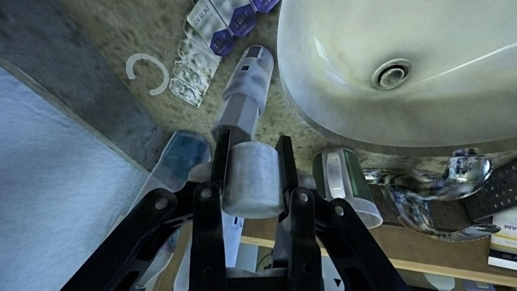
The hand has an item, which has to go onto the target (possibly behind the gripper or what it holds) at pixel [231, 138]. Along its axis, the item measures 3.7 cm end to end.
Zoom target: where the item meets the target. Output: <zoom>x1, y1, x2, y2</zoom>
<zoom>180, 80, 340, 240</zoom>
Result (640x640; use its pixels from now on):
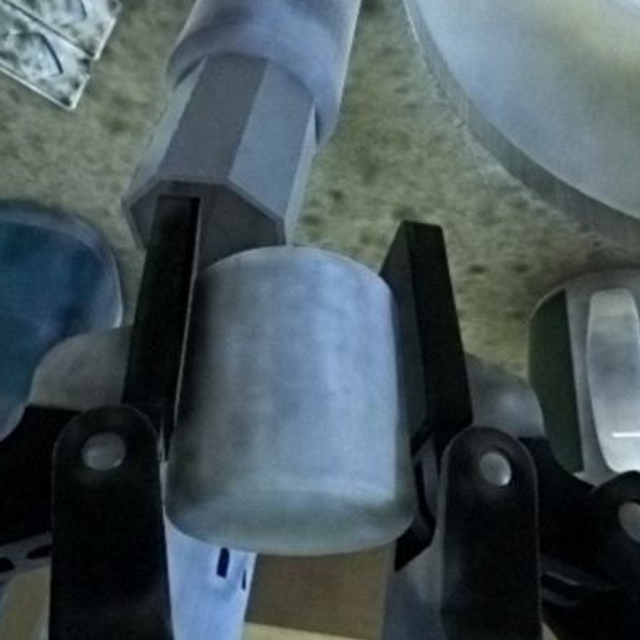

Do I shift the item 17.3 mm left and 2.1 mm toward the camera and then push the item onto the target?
Not yet. Swing the item's back end 9° left, pivoting on its leading end. Then make that move, and guide it straight on.
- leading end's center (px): [292, 304]
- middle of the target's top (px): [205, 235]
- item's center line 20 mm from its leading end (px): [288, 414]
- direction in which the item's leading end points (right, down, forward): [0.00, -0.79, 0.61]
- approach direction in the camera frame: [0.15, -0.77, 0.62]
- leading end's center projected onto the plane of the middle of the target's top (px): [299, 268]
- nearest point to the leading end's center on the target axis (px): [194, 269]
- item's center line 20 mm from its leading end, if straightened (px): [268, 411]
